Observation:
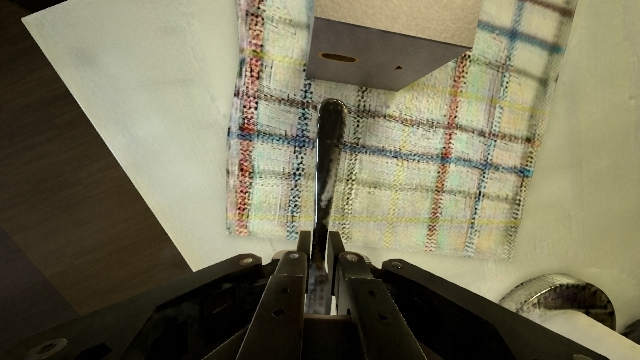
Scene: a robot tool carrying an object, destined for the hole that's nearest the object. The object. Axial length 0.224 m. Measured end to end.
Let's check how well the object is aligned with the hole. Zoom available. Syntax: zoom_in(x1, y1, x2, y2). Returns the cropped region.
zoom_in(250, 30, 430, 210)
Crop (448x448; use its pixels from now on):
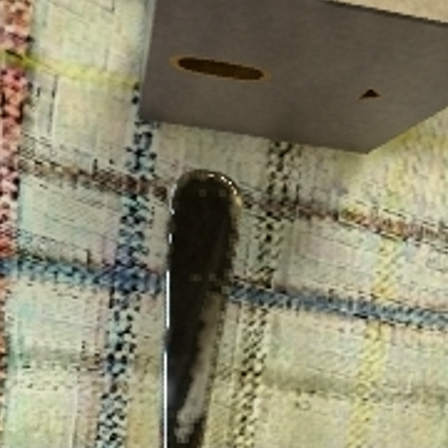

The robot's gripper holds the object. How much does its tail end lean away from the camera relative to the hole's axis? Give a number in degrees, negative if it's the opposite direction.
-1

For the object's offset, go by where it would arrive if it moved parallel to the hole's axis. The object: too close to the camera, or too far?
Too far

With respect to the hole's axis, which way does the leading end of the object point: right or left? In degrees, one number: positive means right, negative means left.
0
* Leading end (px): (209, 170)
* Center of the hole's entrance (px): (220, 69)
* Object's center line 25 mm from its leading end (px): (198, 272)
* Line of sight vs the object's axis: 73°
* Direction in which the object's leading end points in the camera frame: [0.10, -0.99, -0.12]
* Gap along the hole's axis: 22 mm
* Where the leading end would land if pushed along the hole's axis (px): (218, 74)
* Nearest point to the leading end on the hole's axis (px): (210, 167)
